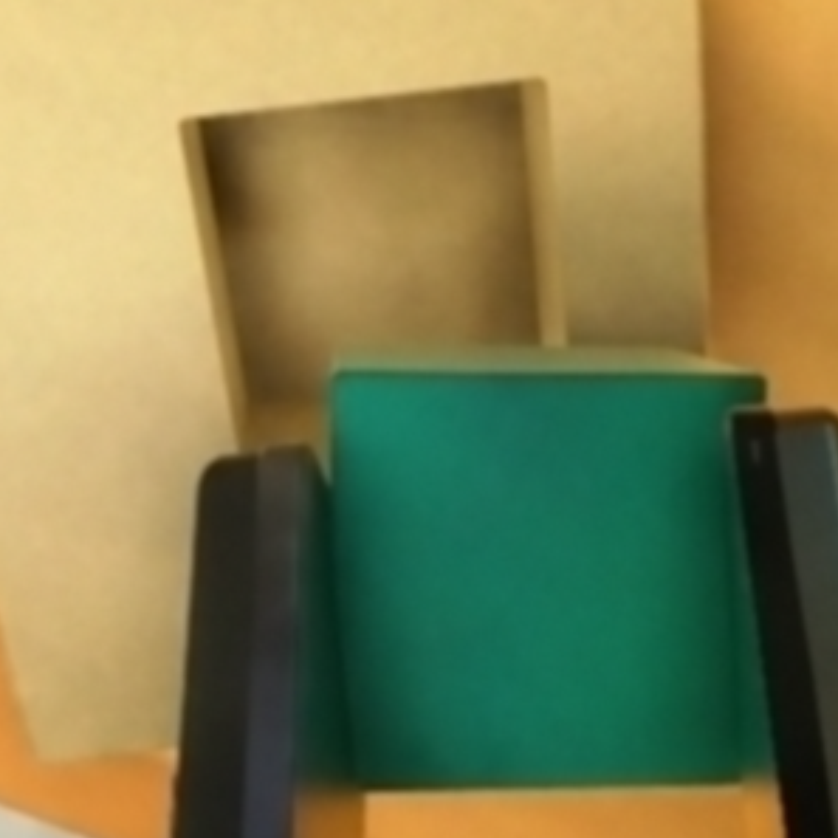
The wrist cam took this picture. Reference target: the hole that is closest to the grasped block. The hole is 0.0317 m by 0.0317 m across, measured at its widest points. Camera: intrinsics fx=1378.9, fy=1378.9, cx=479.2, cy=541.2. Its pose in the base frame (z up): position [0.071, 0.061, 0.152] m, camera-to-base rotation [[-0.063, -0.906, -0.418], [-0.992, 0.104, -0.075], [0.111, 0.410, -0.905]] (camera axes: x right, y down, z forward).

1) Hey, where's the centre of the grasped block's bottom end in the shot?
(501, 512)
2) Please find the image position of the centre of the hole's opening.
(386, 280)
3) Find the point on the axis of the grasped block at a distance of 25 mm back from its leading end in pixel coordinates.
(540, 575)
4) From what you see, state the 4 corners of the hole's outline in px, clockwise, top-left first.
(176, 118), (546, 75), (572, 422), (240, 466)
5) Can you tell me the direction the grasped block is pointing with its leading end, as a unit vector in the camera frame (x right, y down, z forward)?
[-0.09, -0.20, 0.98]
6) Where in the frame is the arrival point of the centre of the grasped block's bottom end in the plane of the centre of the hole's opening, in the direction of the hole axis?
(486, 464)
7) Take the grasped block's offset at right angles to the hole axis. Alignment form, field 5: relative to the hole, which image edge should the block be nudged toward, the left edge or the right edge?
Left edge
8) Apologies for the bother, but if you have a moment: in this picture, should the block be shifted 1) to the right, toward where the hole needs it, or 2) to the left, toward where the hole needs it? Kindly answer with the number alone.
2
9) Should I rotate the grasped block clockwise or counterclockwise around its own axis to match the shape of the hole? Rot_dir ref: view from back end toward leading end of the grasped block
Counterclockwise
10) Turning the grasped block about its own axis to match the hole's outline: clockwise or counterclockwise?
Counterclockwise
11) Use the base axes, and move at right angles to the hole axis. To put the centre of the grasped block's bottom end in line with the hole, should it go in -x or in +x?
+x
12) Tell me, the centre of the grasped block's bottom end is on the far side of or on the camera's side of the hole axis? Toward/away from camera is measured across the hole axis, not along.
Far side
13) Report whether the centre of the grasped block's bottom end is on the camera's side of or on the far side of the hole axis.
Far side
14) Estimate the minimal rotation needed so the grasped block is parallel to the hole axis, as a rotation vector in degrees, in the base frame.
[0, -13, 0]
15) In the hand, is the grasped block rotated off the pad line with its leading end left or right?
Left
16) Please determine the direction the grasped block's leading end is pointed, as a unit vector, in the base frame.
[-0.22, 0.00, -0.98]
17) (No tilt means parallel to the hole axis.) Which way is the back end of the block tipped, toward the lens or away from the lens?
Toward the lens
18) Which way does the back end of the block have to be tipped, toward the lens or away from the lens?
Away from the lens
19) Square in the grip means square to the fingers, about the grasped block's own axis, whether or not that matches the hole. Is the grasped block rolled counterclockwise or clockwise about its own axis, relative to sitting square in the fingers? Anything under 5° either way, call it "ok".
Clockwise
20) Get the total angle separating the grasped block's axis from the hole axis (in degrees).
13°
